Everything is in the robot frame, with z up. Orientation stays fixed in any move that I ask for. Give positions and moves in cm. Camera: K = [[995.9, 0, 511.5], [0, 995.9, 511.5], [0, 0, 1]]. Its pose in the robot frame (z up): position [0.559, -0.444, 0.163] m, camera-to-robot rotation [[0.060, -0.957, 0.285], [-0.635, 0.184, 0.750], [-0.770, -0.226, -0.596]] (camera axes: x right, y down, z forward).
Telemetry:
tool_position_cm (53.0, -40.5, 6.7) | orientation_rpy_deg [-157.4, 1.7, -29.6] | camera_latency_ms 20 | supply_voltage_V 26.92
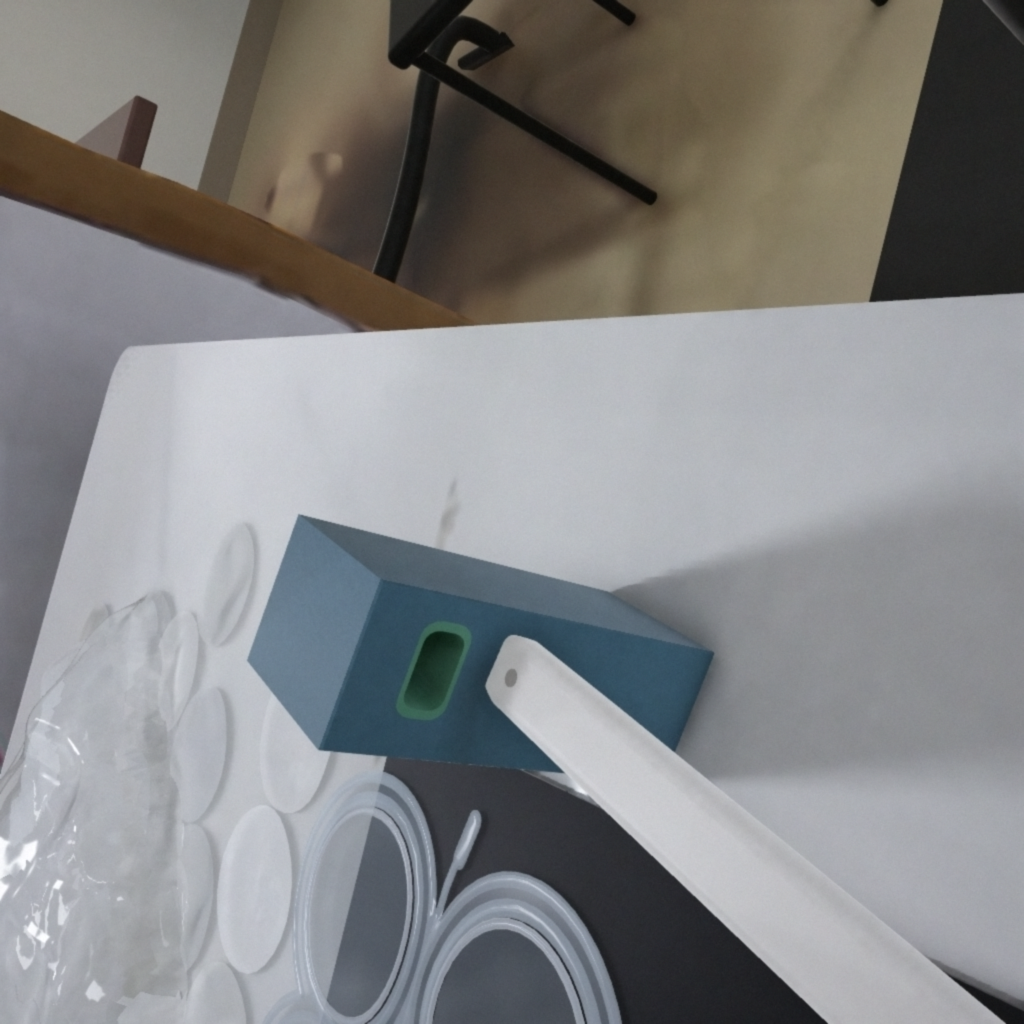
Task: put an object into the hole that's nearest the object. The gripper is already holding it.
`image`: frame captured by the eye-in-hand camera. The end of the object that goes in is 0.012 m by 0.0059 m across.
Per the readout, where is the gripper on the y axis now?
-40.5 cm

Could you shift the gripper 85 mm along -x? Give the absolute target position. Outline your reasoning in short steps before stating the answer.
Now at (53.0, -40.5, 6.7)
Move by (-8.5, 0.0, 0.0)
x: 53.0 - 8.5 = 44.5
y: -40.5 + 0.0 = -40.5
z: 6.7 + 0.0 = 6.7
Answer: (44.5, -40.5, 6.7)

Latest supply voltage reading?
26.92 V
